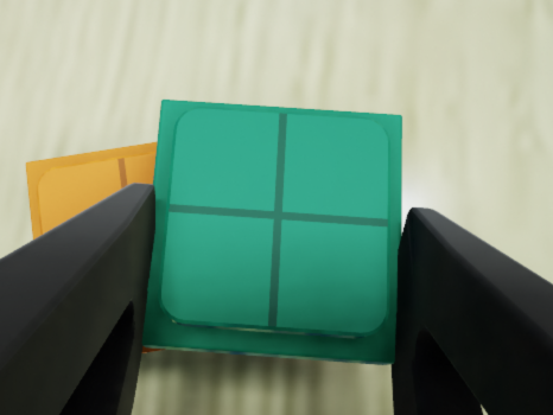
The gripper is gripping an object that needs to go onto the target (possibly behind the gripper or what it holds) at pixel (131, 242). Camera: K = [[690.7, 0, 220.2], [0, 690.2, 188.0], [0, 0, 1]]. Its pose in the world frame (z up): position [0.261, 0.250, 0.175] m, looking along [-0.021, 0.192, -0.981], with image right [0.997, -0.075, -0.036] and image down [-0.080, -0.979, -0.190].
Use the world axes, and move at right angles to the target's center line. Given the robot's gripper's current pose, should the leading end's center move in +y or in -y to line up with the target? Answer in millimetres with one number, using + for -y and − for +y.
-2
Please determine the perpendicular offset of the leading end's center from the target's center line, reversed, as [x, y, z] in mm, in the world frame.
[-20.0, 1.6, 0.0]
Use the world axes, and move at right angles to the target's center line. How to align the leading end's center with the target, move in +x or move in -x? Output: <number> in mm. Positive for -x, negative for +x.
+20
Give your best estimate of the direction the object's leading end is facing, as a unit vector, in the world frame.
[-0.04, -0.07, -1.00]
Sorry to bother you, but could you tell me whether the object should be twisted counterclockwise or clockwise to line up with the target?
Counterclockwise
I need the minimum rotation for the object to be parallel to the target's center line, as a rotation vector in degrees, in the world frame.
[4, -2, 0]
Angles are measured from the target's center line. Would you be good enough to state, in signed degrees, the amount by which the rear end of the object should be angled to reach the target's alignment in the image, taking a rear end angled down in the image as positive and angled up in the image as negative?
+4°
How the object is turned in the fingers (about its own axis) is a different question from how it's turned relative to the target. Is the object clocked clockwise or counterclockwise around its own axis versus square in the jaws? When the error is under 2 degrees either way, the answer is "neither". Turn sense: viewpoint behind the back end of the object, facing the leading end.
neither
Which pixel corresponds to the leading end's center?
[270, 238]
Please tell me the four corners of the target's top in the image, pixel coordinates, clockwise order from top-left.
[32, 168], [209, 140], [236, 321], [50, 350]
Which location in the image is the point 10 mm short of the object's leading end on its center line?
[275, 223]
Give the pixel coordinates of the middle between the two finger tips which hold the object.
[276, 237]
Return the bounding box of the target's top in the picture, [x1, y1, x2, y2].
[32, 140, 236, 350]
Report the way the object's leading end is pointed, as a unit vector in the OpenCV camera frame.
[0.00, 0.26, 0.96]
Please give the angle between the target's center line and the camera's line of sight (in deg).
11
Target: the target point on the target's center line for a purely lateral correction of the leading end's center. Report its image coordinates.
[125, 238]
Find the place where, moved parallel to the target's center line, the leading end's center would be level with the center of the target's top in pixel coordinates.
[269, 242]
